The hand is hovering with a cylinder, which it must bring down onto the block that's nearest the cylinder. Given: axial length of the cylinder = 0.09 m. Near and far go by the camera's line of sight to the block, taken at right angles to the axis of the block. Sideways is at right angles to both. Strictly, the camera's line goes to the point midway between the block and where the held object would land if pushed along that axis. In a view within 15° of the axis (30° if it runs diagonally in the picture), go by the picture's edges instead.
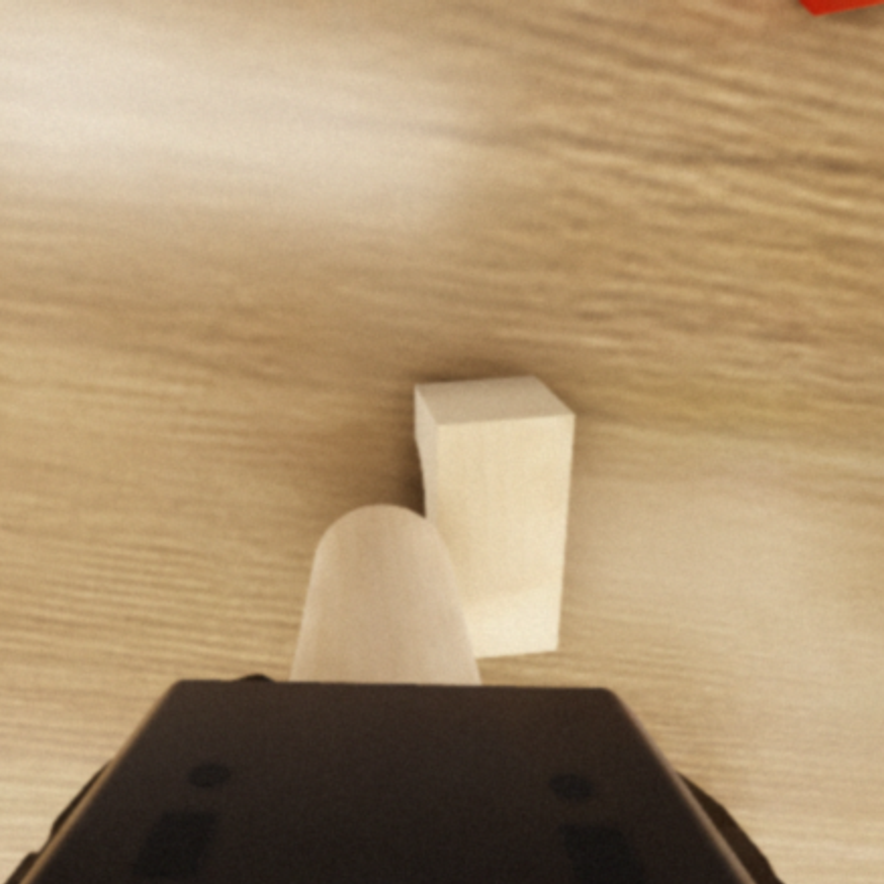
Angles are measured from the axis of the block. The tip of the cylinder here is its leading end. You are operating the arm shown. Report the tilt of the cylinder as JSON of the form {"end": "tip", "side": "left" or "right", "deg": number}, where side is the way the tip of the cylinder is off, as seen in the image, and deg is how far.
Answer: {"end": "tip", "side": "right", "deg": 3}
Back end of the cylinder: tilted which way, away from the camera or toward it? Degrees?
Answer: Toward the camera, 11°
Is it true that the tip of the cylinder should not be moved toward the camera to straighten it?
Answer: No
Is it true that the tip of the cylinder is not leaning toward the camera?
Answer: Yes
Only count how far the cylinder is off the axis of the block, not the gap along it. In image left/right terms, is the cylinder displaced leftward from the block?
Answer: Yes
